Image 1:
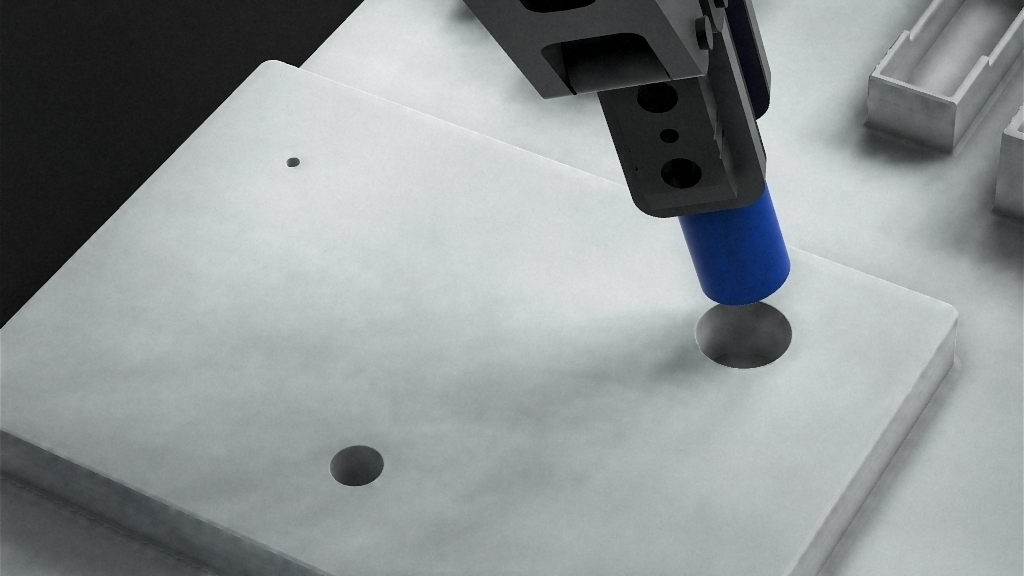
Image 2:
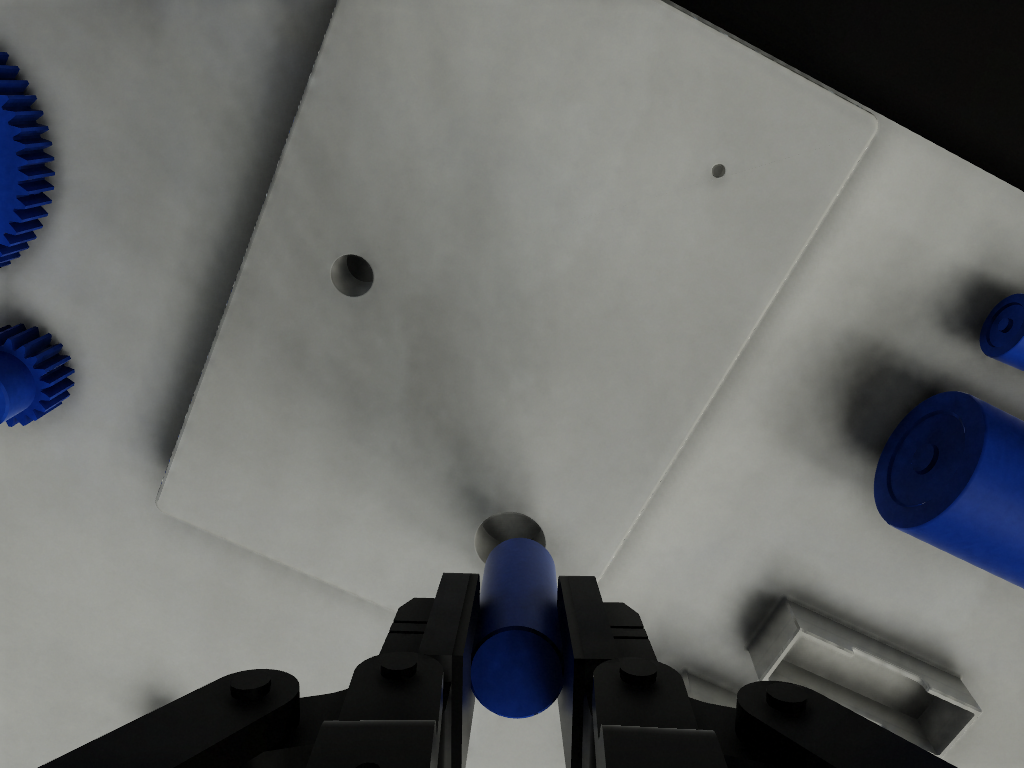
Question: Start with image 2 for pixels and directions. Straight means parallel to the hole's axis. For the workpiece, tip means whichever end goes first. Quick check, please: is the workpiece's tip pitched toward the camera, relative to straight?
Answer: No
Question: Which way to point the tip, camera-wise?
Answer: Toward the camera.
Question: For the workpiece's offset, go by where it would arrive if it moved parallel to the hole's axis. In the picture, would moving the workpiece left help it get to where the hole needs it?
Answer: Yes
